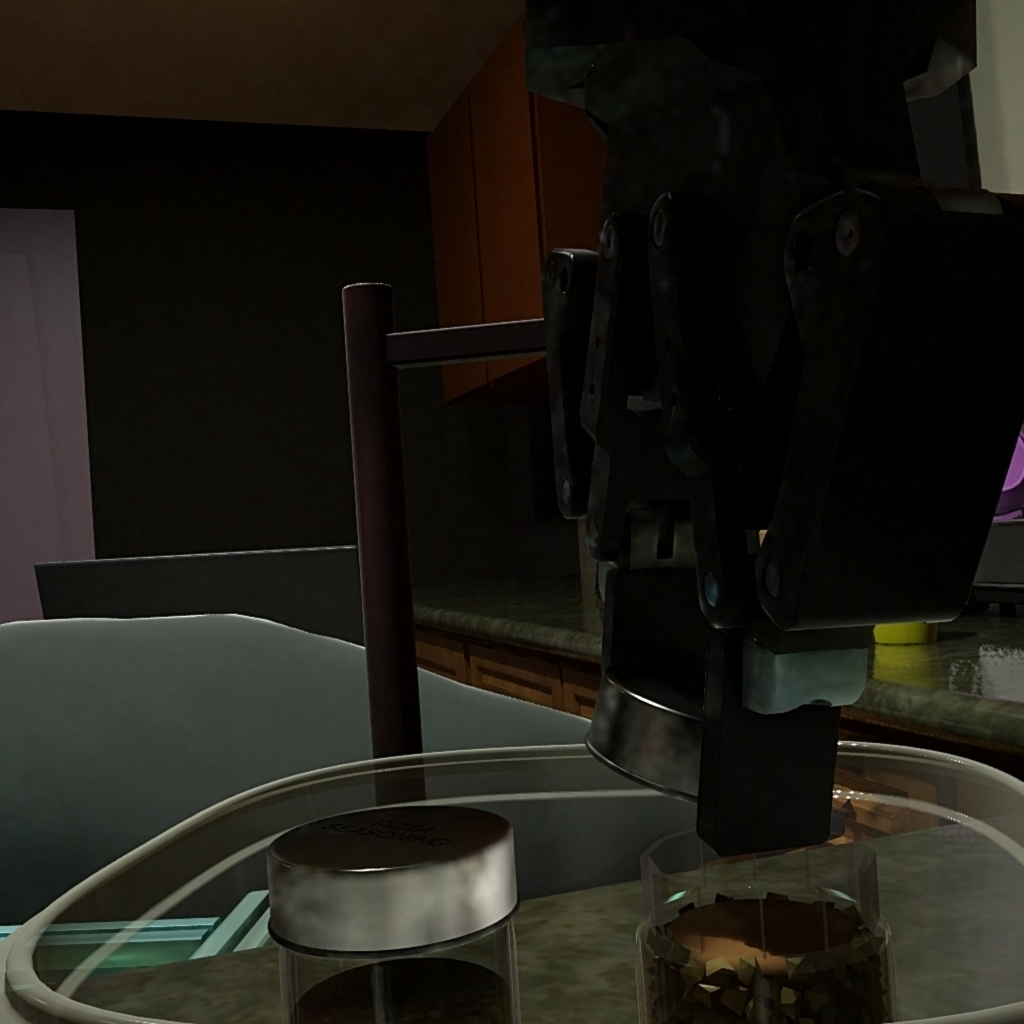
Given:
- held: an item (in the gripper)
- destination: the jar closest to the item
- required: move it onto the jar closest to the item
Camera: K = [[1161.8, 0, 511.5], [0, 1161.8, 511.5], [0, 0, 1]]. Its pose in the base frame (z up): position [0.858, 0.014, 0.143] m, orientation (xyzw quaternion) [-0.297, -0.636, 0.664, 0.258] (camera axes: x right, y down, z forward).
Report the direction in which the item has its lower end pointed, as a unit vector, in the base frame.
[0.11, -0.28, -0.95]

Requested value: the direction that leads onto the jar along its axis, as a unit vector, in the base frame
[0.00, 0.00, -1.00]

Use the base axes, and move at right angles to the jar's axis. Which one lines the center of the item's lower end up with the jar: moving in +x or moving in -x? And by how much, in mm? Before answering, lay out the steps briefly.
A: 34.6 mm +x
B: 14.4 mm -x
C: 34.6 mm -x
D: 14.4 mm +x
Move right ≈ 8.2 mm, along [-0.56, 0.83, 0.00]
Move away from the camera ≈ -22.9 mm, along [-0.83, -0.56, 0.00]
x: 8.2 × -0.56 + -22.9 × -0.83 = 14.4 mm
=> D

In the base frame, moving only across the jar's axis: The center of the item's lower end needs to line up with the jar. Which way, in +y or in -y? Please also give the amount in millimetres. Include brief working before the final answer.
Move right ≈ 8.2 mm, along [-0.56, 0.83, 0.00]
Move away from the camera ≈ -22.9 mm, along [-0.83, -0.56, 0.00]
y: 8.2 × 0.83 + -22.9 × -0.56 = 19.6 mm
=> 19.6 mm +y

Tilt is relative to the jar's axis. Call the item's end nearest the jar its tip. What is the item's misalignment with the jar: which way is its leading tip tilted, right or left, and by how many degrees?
Left, 17 degrees

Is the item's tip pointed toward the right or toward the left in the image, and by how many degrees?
Toward the left, 17°

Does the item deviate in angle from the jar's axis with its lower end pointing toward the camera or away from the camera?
Away

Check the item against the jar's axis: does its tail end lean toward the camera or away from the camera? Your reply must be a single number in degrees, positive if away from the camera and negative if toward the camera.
-4

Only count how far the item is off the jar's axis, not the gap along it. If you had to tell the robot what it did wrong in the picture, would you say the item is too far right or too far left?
I'd say it's too far left.

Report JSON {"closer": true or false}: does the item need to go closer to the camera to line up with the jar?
{"closer": true}

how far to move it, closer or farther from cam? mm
closer, 22.9 mm

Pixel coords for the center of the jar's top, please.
(755, 852)

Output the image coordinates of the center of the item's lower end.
(701, 771)

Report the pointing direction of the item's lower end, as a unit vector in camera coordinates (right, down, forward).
[-0.21, 0.97, 0.10]

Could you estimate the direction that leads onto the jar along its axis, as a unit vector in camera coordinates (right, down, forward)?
[0.07, 1.00, -0.01]

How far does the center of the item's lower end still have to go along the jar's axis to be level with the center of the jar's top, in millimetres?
8.7 mm

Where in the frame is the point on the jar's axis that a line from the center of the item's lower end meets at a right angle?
(751, 799)

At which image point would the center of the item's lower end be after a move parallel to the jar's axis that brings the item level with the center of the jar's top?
(704, 818)
